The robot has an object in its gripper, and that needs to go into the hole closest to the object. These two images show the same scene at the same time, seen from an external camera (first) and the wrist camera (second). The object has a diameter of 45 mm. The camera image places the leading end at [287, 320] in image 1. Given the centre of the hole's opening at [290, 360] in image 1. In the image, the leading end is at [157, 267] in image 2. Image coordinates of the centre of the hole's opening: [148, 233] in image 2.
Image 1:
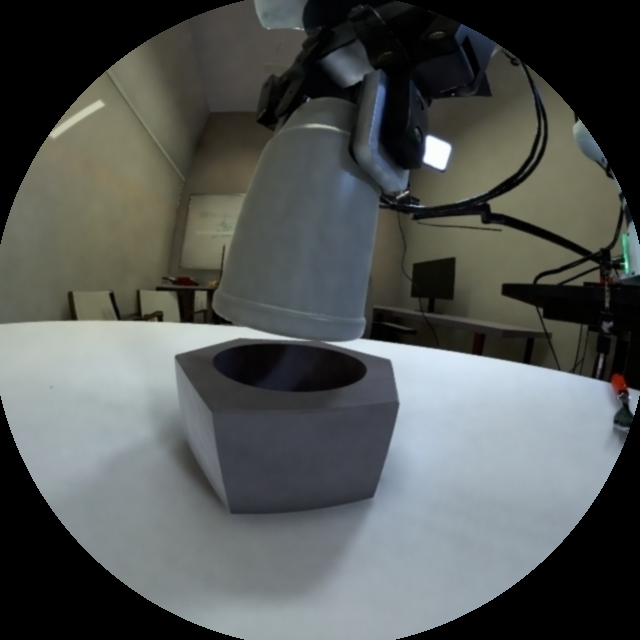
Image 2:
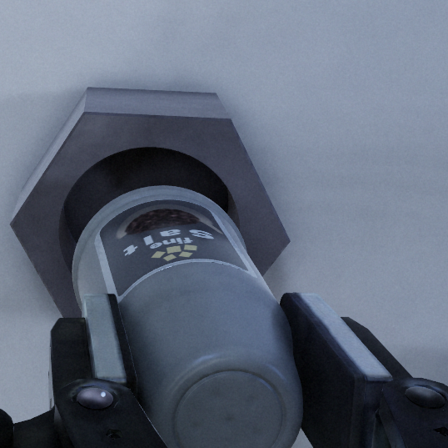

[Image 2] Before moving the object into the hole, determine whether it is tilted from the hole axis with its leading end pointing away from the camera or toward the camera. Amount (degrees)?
away, 2°

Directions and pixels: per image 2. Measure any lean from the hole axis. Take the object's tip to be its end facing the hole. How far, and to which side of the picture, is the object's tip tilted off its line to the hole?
7° to the left

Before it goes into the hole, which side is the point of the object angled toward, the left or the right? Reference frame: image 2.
It's angled toward the left.

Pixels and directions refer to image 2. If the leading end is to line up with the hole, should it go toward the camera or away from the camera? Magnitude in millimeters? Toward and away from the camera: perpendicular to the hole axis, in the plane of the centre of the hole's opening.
toward, 4 mm
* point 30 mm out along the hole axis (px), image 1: [296, 266]
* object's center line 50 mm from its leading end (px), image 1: [321, 166]
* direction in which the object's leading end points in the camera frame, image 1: [-0.20, 0.97, 0.14]
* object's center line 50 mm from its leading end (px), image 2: [201, 361]
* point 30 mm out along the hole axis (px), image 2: [153, 281]
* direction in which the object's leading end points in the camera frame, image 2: [-0.04, -0.23, 0.97]
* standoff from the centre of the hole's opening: 14 mm
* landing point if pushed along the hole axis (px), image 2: [155, 246]
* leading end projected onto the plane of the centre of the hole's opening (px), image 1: [285, 363]

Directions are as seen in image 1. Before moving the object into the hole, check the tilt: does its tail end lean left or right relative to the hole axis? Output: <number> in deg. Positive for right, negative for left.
7

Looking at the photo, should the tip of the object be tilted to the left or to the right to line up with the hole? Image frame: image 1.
To the right.

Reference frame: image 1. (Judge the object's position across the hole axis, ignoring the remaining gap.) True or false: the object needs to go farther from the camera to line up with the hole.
True

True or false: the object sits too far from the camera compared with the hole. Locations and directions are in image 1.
False
